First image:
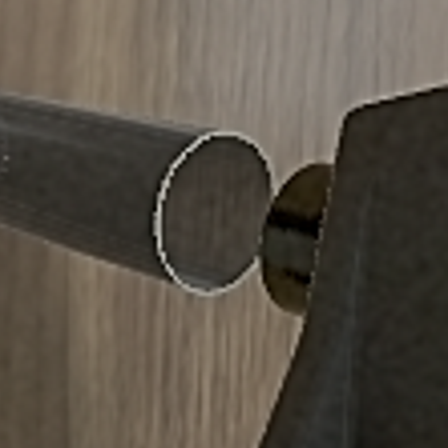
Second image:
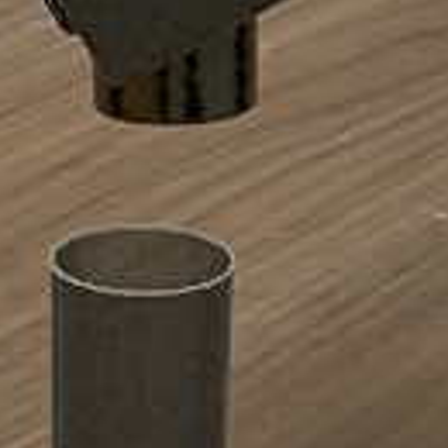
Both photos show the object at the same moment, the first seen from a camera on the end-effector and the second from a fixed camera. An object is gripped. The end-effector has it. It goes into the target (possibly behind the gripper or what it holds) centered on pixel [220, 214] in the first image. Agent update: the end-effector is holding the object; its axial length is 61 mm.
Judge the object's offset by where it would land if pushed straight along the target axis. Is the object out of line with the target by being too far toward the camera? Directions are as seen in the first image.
Yes

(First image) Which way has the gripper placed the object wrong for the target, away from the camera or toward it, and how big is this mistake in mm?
Toward the camera, 4.2 mm.

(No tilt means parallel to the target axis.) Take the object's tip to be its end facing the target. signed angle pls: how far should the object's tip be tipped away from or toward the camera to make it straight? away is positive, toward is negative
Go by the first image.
+3.4°

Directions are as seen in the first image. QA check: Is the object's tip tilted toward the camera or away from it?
The tip is tilted 3.4° toward the camera.
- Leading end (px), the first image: [308, 238]
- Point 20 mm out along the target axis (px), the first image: [355, 247]
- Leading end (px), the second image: [175, 105]
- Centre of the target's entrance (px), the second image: [141, 257]
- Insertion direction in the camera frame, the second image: [0.03, 0.92, 0.38]
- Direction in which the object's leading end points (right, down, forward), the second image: [0.06, 0.94, 0.34]
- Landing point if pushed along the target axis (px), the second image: [170, 268]
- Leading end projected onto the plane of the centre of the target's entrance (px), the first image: [194, 209]
